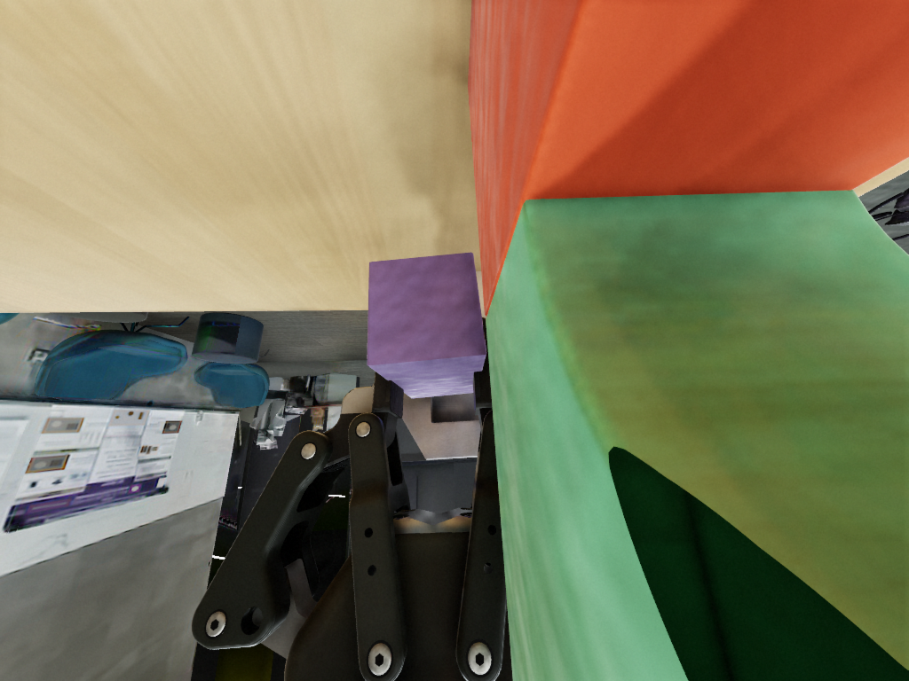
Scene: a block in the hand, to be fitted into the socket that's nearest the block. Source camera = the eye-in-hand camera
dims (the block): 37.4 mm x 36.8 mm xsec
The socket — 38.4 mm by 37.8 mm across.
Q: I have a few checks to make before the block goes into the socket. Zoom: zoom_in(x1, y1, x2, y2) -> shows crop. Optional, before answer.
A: zoom_in(300, 260, 520, 480)
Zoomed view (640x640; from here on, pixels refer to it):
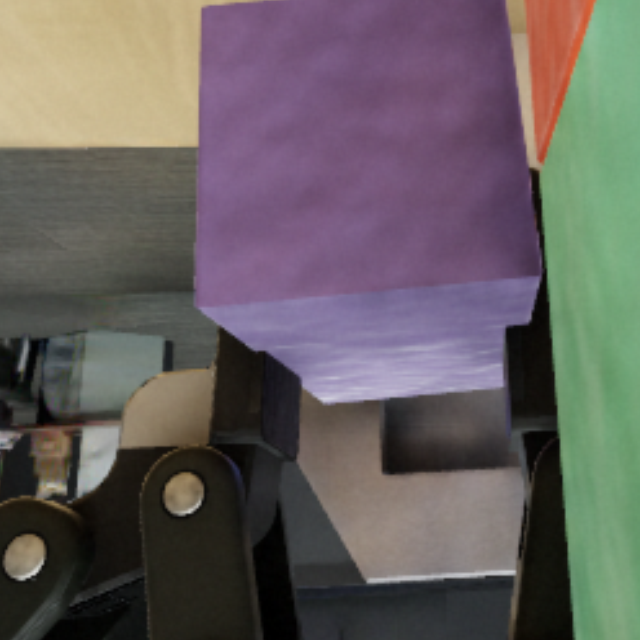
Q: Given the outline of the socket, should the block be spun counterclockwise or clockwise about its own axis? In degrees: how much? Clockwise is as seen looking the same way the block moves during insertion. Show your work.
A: Across its leading end, its midline runs from (319, 309) to (503, 292)
Matched to the socket, that would run from (319, 306) to (503, 295)
So it's rolled about 2° counterclockwise
So: 2 degrees clockwise
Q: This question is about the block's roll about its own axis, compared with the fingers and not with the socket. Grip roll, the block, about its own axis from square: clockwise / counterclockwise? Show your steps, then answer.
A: Across its leading end, its midline runs from (319, 309) to (503, 292)
Square in the fingers, that would run from (319, 305) to (503, 297)
So it's rolled about 3° counterclockwise
So: Counterclockwise
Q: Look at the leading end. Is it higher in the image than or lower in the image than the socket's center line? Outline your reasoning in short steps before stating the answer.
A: Leading end at (411, 301), socket at (470, 372)
Gap along the axis ≈ 7.8 mm
Pushed straight in, it lands at (412, 308)
Its miss has a component of 63.7 px up in the image
Scale that way ≈ 4.82 px/mm
Offset = 63.7 / 4.82 = 13.2 mm
So: Higher
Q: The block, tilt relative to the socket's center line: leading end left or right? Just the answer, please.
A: Right
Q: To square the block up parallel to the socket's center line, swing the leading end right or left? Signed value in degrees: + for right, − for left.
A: -2
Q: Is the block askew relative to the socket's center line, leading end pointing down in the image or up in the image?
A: Down
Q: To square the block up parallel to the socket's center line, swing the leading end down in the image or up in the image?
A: Up
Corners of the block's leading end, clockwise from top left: (316, 222), (493, 205), (513, 386), (322, 404)
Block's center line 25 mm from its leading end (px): (399, 263)
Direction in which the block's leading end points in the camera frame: [0.03, 0.33, 0.94]
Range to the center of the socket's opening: 16.6 cm
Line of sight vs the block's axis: 15 degrees
